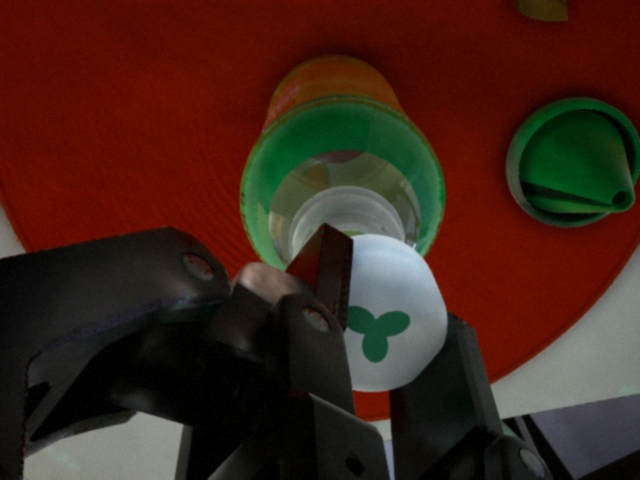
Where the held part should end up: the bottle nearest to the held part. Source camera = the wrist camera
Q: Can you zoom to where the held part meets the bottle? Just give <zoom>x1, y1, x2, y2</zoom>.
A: <zoom>270, 160, 500, 390</zoom>
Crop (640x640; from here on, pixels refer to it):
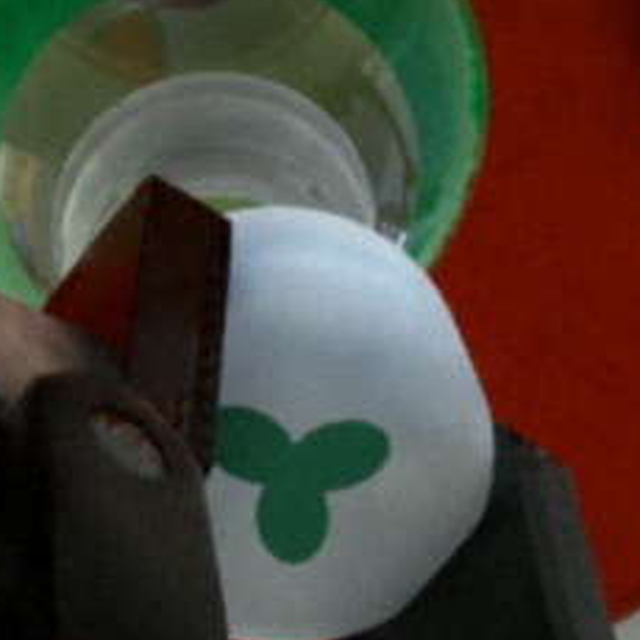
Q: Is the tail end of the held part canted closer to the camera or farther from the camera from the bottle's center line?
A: Closer
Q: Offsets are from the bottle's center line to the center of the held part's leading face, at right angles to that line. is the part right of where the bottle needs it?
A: yes
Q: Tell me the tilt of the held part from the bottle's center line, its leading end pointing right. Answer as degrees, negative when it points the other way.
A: -1
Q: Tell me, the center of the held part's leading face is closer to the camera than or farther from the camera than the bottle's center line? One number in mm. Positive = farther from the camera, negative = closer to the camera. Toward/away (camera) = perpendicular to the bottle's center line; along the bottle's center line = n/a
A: -2
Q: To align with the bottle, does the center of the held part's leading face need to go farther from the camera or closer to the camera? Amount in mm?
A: Farther, 2 mm
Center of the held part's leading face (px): (272, 381)
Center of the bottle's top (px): (221, 303)
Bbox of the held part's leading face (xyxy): [84, 202, 460, 548]
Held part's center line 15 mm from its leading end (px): (288, 464)
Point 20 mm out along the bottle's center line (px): (232, 400)
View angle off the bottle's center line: 24 degrees
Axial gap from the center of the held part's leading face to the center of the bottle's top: 22 mm
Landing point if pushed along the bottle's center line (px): (256, 278)
